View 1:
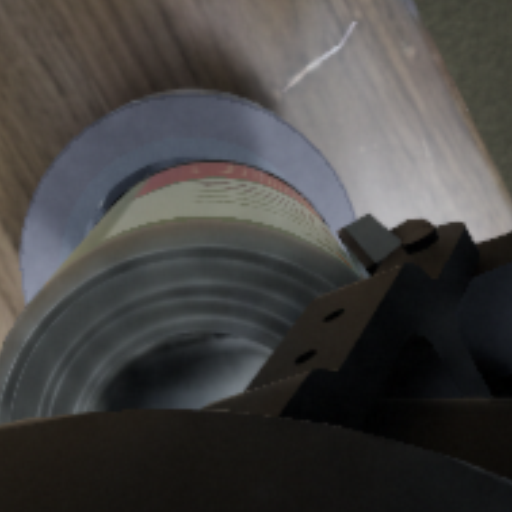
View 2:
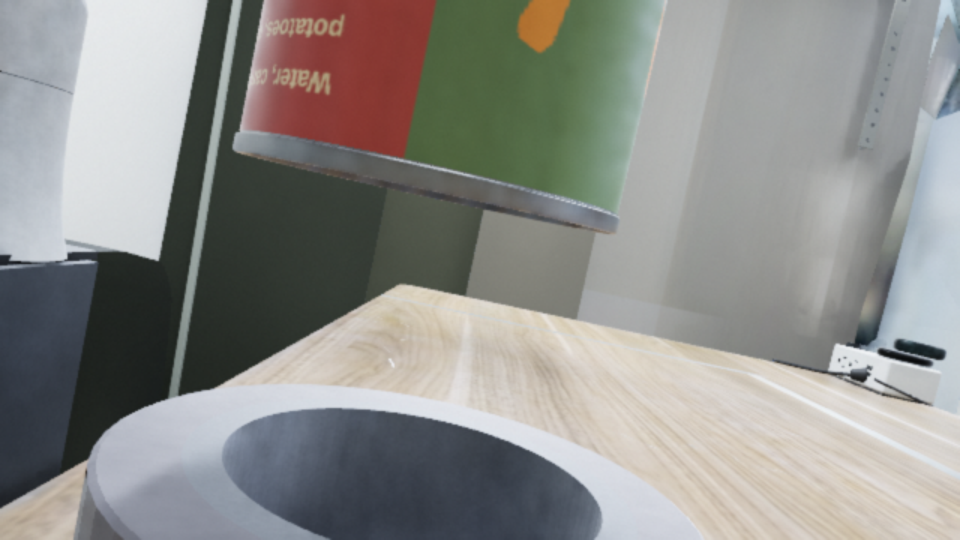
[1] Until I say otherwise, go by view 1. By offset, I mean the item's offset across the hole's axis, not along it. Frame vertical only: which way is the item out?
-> Toward the top
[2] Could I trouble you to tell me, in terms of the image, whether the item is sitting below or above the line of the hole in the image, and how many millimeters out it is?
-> Above, 5.2 mm
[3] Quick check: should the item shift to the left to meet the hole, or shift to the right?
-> It should shift to the left.
